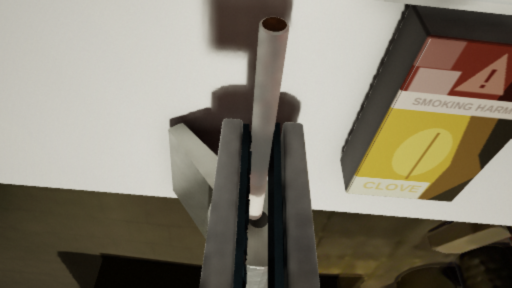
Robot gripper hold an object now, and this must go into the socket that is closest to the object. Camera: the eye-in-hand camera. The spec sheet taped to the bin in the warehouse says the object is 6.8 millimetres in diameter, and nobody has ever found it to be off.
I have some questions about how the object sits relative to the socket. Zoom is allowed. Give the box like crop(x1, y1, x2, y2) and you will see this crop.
crop(210, 160, 310, 260)
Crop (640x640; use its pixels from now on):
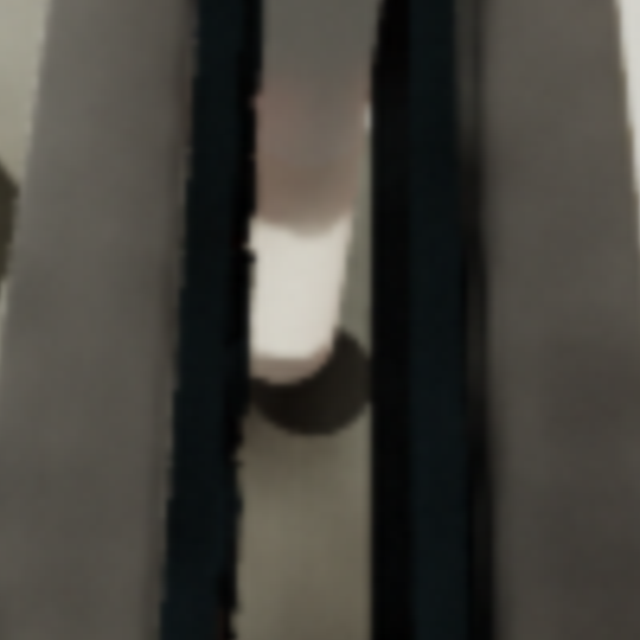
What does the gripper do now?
Swing the object's back end 3° to the right and 4° away from the viewer, pivoting on its leading end. Move the object 2.3 mm to the right. Then push it straight in.
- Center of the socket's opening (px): [308, 375]
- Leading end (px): [280, 337]
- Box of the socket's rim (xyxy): [241, 317, 374, 436]
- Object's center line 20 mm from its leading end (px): [298, 172]
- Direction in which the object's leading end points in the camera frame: [-0.06, 0.62, 0.78]
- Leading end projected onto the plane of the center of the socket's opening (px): [273, 364]
